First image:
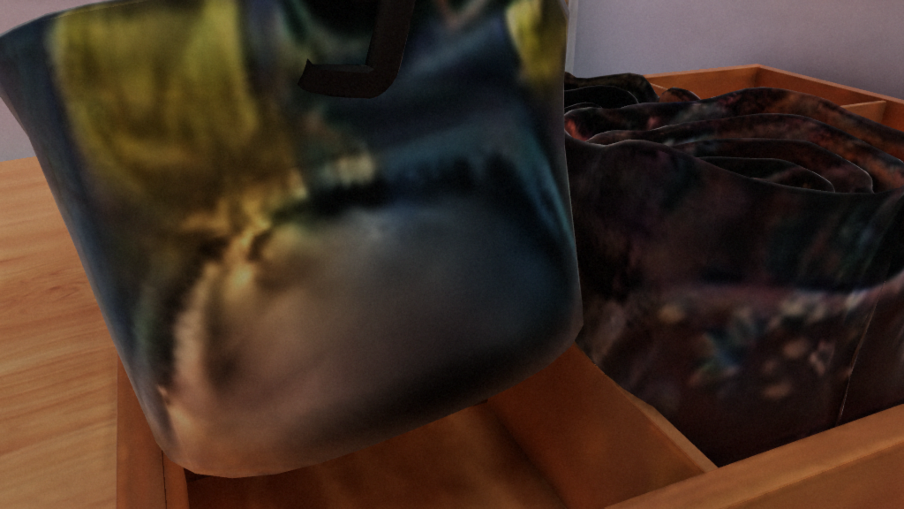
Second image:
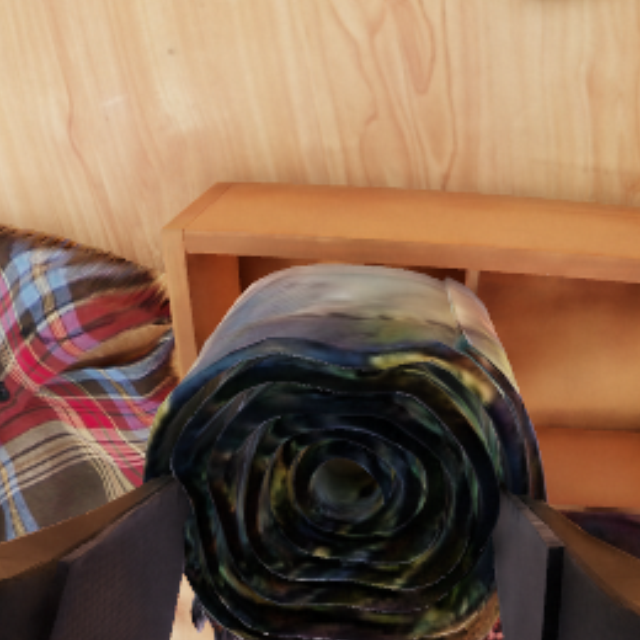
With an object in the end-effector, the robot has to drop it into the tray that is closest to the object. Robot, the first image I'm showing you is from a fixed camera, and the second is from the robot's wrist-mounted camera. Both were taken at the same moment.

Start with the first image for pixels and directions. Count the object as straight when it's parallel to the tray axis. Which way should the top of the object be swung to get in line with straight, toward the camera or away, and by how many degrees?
Toward the camera, 3°
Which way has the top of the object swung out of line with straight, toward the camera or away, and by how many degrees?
Away from the camera, 3°
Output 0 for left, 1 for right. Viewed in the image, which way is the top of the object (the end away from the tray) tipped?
0
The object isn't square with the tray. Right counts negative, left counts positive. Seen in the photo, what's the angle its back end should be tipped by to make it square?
-10°
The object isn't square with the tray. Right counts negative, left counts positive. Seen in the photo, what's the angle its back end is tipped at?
10°
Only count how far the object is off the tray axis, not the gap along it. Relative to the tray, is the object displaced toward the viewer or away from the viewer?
Away from the viewer
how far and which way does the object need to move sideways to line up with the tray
5.8 mm right
